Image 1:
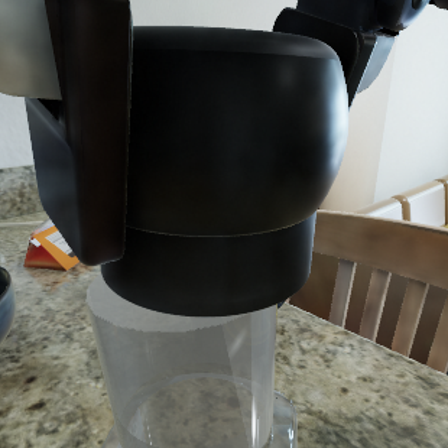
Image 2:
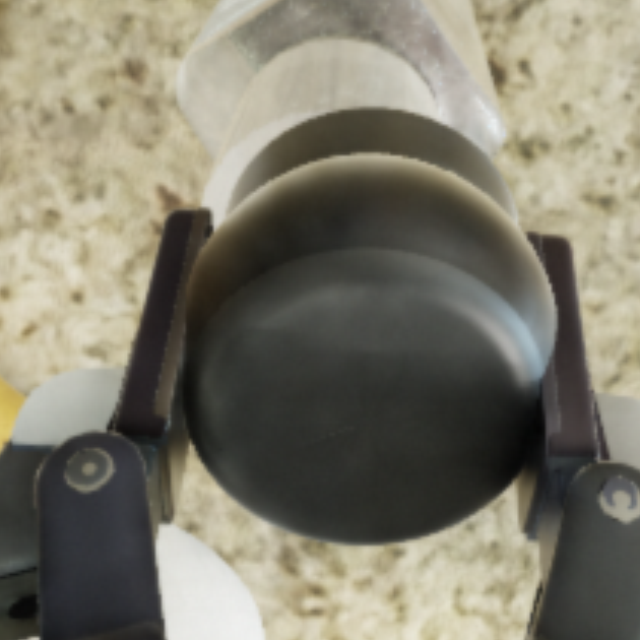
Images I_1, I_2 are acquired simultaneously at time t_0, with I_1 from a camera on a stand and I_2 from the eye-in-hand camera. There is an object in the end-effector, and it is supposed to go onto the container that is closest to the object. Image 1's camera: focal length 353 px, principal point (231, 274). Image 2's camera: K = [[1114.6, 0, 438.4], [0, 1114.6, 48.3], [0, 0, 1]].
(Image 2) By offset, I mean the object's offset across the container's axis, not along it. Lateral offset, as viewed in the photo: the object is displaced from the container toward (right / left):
Right

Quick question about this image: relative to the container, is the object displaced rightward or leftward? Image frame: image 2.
It's displaced rightward.

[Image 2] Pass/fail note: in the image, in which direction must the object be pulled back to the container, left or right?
Left

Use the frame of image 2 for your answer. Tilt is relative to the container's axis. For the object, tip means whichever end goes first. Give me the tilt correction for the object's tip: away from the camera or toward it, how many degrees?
Away from the camera, 5°
